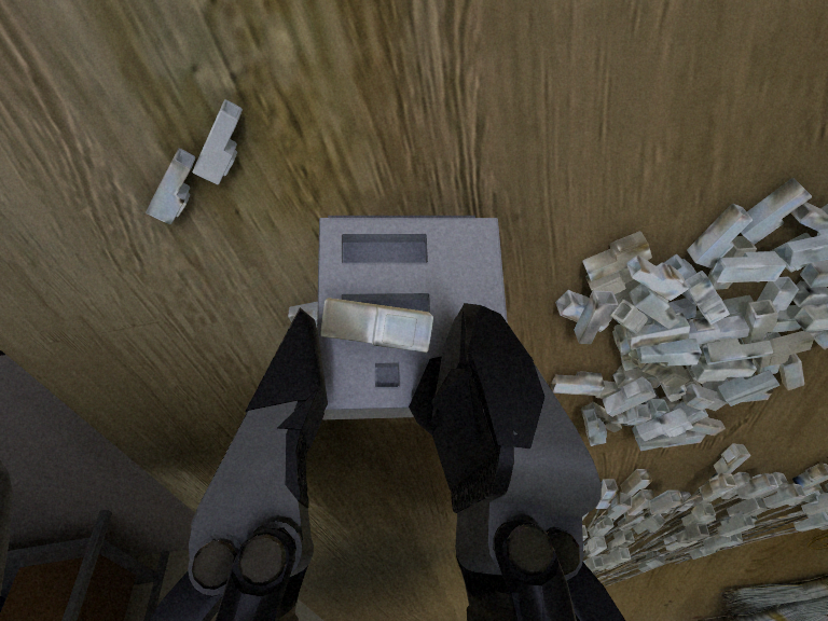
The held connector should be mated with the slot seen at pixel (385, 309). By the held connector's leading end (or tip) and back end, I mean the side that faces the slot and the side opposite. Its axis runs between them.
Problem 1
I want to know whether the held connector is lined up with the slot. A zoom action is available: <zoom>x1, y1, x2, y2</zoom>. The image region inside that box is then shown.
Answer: <zoom>250, 270, 460, 480</zoom>
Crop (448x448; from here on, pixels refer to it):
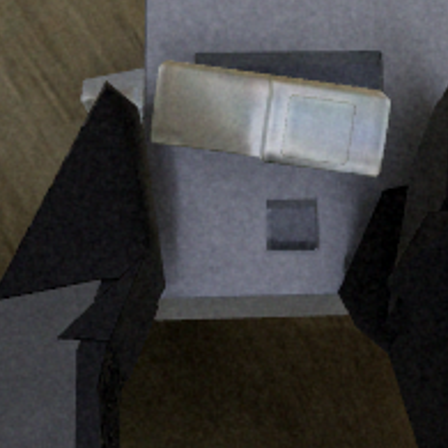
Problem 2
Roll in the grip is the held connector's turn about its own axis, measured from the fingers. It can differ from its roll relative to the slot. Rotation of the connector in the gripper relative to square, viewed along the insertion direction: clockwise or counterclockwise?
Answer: Clockwise
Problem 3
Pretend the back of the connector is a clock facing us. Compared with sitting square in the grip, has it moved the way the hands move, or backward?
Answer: It has moved the way the hands move, 8°.
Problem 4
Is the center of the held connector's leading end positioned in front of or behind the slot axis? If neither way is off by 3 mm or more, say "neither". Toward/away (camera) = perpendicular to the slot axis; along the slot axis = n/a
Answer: in front
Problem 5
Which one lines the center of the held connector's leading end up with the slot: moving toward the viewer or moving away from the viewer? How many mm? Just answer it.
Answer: 11.7 mm away
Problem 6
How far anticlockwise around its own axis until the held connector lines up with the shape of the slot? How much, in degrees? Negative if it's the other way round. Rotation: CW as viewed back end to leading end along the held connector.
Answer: 9
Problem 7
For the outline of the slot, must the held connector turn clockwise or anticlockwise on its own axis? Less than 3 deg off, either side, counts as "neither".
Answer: anticlockwise
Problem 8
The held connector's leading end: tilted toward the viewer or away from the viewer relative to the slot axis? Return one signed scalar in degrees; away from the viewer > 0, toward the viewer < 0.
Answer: 23
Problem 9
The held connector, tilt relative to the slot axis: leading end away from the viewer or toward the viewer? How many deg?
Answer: 23 deg away
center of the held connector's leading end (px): x=268, y=112
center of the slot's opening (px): x=289, y=84
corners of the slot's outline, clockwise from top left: x=194, y=52, x=382, y=50, x=385, y=116, x=193, y=119
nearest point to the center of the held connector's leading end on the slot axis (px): x=294, y=19
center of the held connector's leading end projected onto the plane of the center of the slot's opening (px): x=267, y=164
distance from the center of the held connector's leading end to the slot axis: 12.0 mm
